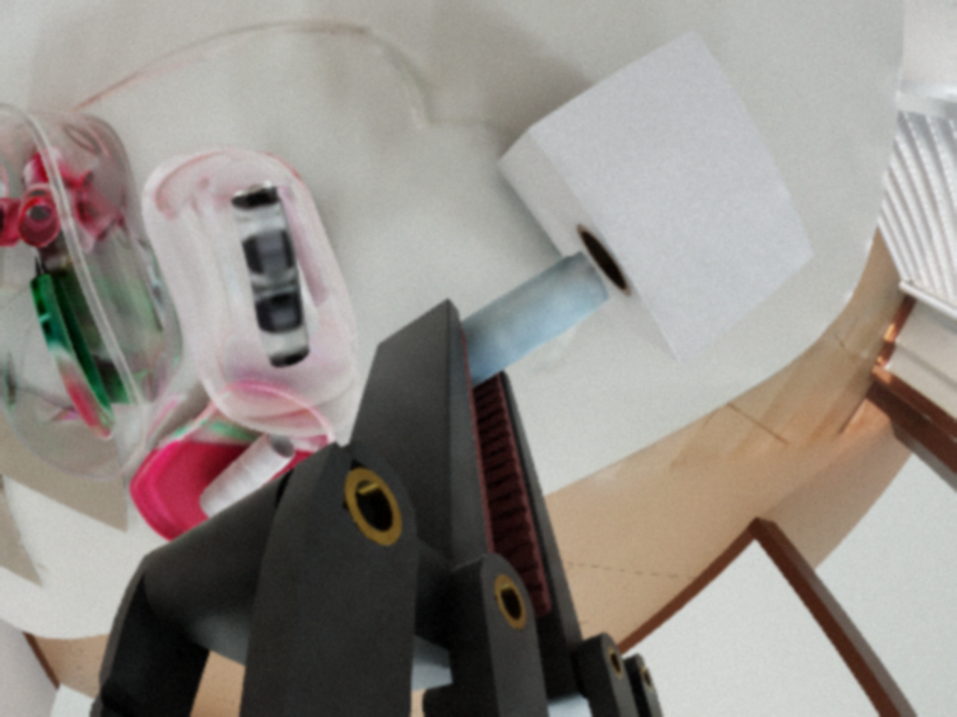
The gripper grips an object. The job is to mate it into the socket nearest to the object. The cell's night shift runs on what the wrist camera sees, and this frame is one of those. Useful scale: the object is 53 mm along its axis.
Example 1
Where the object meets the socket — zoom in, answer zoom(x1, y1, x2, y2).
zoom(470, 200, 690, 420)
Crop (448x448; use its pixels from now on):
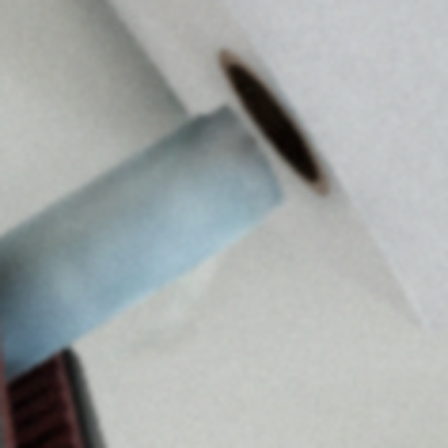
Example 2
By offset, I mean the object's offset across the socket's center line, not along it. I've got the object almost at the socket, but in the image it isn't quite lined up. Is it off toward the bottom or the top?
bottom
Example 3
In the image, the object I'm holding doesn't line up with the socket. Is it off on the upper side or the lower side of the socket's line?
lower
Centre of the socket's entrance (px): (273, 123)
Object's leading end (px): (258, 151)
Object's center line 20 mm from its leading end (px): (120, 237)
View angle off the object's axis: 82°
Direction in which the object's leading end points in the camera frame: [0.84, -0.52, -0.18]
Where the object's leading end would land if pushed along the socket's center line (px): (273, 140)
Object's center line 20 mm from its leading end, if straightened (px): (127, 248)
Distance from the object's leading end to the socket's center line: 5.9 mm
